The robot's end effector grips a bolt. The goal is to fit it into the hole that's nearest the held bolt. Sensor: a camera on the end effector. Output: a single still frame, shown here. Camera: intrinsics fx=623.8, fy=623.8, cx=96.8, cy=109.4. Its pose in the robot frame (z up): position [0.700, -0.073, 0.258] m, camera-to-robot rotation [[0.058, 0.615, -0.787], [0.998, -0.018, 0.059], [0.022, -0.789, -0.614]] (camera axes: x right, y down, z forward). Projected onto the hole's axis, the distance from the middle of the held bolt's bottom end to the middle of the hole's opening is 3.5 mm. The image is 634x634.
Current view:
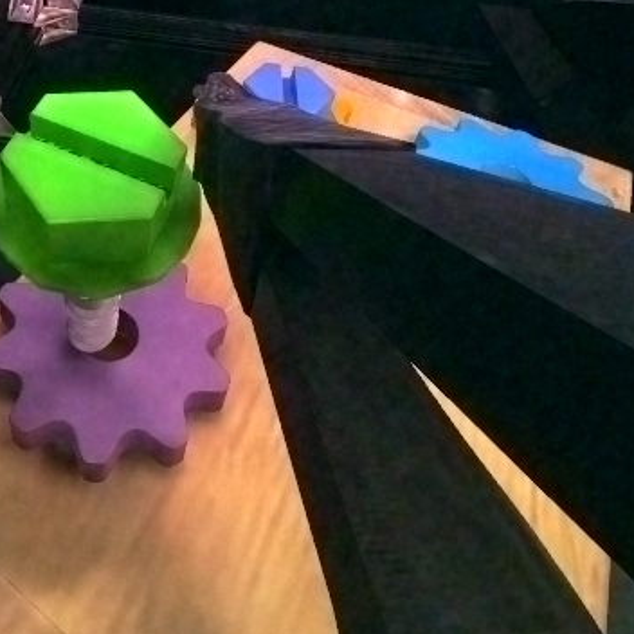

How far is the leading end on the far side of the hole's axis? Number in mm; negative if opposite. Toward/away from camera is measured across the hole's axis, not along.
-1
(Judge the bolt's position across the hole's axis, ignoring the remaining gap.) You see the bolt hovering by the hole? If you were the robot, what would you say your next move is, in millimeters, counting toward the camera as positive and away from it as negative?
-1 mm
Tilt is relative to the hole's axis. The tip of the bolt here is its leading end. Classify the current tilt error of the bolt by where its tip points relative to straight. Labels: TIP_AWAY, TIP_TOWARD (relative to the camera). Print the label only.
TIP_AWAY
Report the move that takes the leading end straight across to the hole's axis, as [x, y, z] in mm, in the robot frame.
[-0.9, 3.9, 0.0]
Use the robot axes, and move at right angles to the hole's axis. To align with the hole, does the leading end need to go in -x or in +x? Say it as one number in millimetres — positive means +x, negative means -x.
-1
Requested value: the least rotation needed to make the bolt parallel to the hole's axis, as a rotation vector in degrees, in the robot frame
[-1, -10, 0]
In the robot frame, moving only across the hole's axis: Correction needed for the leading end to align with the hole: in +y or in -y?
+y
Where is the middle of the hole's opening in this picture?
x=108, y=332
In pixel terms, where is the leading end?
x=91, y=327
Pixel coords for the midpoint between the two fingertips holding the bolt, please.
x=96, y=104
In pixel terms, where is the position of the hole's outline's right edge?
x=139, y=334
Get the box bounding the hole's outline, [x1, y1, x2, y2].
[78, 306, 139, 360]
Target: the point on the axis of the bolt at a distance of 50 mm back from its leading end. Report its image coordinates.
x=93, y=192
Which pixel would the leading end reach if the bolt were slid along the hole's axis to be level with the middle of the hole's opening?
x=90, y=336
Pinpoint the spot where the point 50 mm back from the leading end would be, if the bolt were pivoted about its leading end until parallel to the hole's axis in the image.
x=96, y=153
